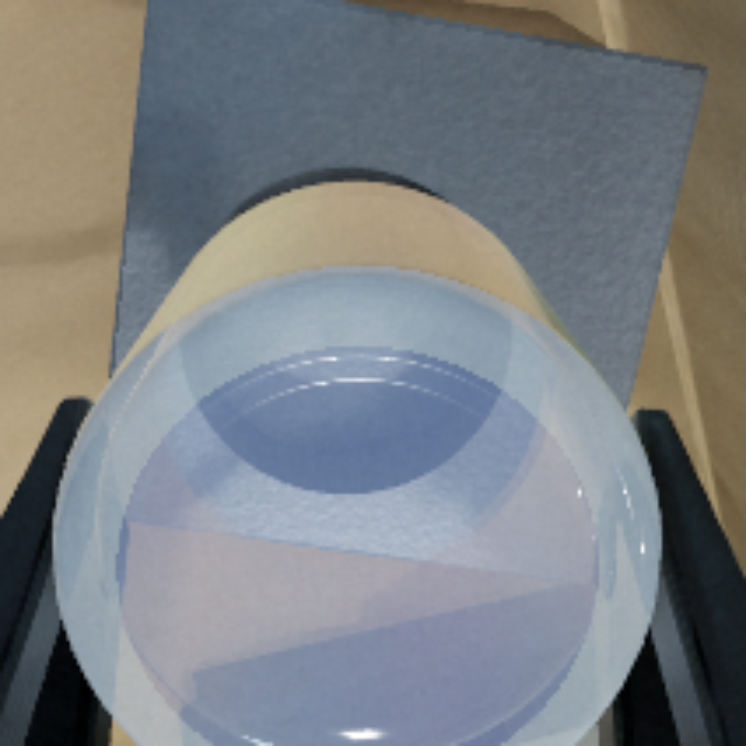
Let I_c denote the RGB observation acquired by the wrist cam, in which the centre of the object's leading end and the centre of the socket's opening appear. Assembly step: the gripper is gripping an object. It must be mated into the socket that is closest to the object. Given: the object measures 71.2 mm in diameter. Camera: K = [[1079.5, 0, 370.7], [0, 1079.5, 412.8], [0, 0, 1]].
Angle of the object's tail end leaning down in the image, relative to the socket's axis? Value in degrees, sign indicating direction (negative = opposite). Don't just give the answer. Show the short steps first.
Leading end at (355, 386)
50 mm back along its center line: (357, 483)
If it were straight, that would be at (361, 480)
The difference has a component of 2.7 px down in the image
At about 7.13 px/mm, that's 2.7 / 7.13 = 0.4 mm
Its tail end leans asin(0.4 / 50) = 0° that way
Final answer: 0
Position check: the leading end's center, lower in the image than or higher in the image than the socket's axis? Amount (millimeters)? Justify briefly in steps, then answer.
Leading end at (355, 386), socket at (346, 338)
Gap along the axis ≈ 56.9 mm
Pushed straight in, it lands at (351, 323)
Its miss has a component of 14.0 px up in the image
Scale that way ≈ 4.31 px/mm
Offset = 14.0 / 4.31 = 3.2 mm
Final answer: higher, 3.2 mm
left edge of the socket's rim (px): (179, 339)
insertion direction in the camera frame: [-0.03, -0.27, 0.96]
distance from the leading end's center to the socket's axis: 3.4 mm
